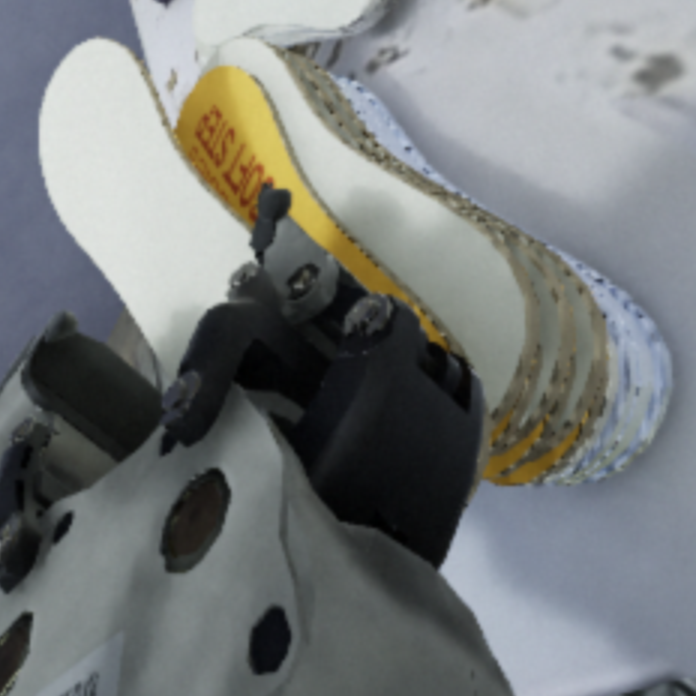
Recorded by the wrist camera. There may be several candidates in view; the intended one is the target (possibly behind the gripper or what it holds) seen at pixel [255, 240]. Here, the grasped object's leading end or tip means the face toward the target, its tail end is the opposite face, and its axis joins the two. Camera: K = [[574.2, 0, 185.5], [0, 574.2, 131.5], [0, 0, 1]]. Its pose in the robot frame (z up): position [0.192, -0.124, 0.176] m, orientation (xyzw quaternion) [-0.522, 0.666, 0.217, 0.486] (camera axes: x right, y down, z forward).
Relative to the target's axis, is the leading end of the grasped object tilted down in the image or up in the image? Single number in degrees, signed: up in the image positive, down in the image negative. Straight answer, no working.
1

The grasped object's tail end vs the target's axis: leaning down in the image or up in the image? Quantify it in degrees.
Down, 1 degree

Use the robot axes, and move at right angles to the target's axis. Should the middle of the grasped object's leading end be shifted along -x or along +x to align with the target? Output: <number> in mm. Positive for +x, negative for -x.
-13.4

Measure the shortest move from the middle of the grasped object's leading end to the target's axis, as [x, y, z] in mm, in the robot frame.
[-13.4, -27.7, 0.0]

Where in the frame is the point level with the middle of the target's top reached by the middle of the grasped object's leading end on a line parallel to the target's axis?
x=214, y=222

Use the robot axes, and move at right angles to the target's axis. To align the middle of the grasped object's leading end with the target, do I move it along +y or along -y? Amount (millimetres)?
-y, 27.7 mm

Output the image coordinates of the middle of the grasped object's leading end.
x=140, y=209

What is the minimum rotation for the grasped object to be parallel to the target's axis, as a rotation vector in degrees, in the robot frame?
[-15, 6, 0]

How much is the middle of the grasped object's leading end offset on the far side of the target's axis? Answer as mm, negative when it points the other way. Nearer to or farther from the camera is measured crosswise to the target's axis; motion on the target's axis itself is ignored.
30.5

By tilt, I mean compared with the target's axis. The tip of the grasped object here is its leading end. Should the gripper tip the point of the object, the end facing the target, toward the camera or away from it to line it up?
Toward the camera

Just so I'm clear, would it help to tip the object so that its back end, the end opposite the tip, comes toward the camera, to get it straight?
No

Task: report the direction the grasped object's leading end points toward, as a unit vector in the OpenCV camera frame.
[0.72, 0.21, 0.66]

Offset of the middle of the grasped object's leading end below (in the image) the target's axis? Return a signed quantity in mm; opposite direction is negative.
-4.1
